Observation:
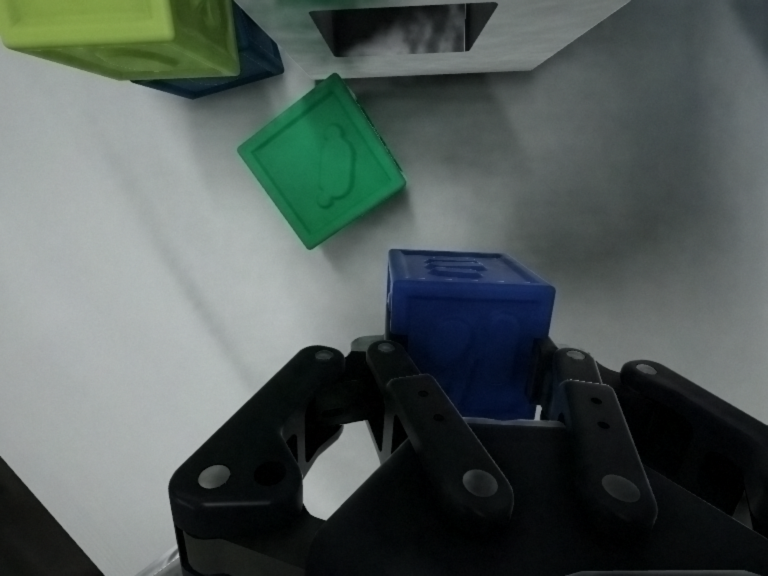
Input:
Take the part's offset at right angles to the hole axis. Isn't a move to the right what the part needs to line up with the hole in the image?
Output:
No
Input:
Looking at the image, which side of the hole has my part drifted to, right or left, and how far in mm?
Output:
Right, 21.1 mm
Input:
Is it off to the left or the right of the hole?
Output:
right
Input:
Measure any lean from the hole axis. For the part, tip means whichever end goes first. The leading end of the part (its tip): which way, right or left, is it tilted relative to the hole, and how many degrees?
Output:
Right, 5°
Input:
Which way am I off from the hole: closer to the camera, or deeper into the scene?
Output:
Closer to the camera.
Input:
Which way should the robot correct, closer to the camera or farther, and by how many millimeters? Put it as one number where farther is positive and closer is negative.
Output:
+6.5 mm
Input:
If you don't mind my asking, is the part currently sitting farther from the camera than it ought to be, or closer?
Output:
closer
